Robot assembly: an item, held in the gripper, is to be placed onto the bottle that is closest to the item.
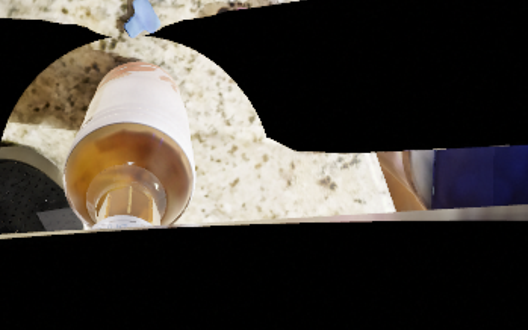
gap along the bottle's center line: 1.55 cm
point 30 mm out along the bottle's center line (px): (122, 290)
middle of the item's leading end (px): (124, 253)
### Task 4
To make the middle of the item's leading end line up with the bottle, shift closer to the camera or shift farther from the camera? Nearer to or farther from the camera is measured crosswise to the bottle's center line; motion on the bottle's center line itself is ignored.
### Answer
farther
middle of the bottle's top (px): (127, 241)
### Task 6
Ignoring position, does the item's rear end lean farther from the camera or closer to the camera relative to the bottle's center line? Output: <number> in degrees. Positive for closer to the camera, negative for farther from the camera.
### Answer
-2.1
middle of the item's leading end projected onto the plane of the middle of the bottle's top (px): (126, 231)
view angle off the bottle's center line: 30.9°
